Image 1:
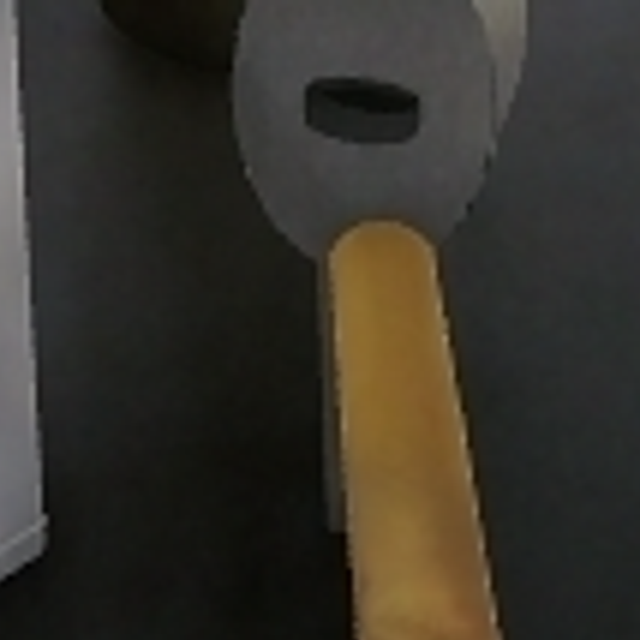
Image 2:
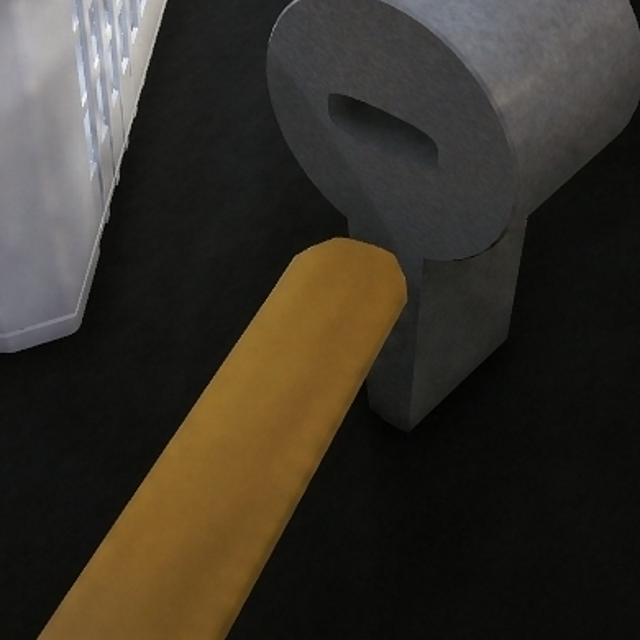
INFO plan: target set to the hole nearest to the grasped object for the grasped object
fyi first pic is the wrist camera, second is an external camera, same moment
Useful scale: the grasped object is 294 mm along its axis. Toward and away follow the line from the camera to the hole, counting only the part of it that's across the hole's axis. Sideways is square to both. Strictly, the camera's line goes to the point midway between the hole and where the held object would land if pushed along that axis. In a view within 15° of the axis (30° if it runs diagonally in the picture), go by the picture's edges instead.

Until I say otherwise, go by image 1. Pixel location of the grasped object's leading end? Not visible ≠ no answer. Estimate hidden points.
[379, 240]
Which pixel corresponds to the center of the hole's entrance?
[361, 112]
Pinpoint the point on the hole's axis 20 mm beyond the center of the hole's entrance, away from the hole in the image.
[338, 161]
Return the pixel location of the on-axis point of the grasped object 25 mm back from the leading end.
[386, 317]
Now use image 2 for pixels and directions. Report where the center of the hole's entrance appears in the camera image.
[381, 131]
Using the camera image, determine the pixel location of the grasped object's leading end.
[364, 254]
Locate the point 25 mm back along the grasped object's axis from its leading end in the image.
[297, 365]
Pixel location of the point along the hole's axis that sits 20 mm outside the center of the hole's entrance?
[299, 195]
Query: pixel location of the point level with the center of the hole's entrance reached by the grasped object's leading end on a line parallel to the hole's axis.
[415, 210]
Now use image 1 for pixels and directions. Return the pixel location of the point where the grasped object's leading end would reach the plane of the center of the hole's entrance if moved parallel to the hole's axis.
[393, 207]
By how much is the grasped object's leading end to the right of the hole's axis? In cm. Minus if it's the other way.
1.26
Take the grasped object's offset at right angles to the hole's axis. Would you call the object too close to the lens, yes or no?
No
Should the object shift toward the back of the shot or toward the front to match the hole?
Toward the front
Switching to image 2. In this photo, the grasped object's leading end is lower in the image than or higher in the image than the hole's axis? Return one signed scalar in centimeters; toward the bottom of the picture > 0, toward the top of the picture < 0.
1.38
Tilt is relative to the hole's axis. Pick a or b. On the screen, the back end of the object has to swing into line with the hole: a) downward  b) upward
b
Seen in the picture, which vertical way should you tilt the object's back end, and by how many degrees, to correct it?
Up, 15°
